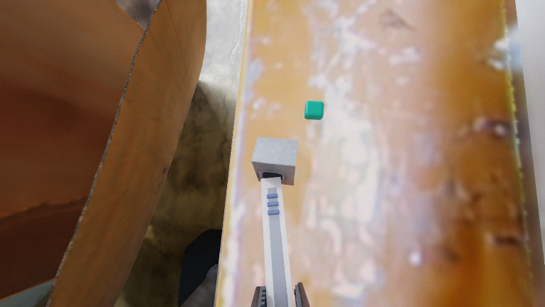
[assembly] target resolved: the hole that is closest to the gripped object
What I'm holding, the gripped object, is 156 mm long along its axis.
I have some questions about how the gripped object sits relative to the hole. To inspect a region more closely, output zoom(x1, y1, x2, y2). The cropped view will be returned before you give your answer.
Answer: zoom(200, 150, 320, 270)
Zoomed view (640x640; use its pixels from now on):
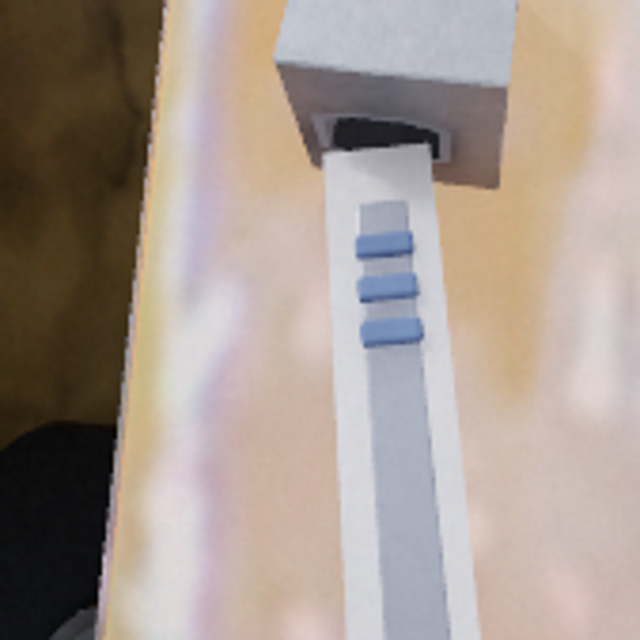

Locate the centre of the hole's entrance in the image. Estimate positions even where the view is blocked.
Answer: x=382, y=139

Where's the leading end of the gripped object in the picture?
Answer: x=378, y=159

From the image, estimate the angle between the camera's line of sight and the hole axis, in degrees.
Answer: 66

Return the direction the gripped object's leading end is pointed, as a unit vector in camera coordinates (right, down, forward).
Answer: [-0.08, -0.84, 0.54]

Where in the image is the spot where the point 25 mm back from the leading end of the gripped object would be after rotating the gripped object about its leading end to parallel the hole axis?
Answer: x=354, y=296

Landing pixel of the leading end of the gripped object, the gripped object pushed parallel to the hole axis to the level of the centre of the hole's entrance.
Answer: x=381, y=143

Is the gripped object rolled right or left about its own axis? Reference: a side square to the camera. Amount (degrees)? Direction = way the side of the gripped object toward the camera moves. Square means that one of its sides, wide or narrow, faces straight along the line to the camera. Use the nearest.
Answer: 2° left

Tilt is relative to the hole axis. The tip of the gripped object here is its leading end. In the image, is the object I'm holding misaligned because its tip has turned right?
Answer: No

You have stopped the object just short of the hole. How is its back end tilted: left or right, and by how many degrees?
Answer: Right, 14°

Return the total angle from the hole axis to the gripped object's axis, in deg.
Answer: 14
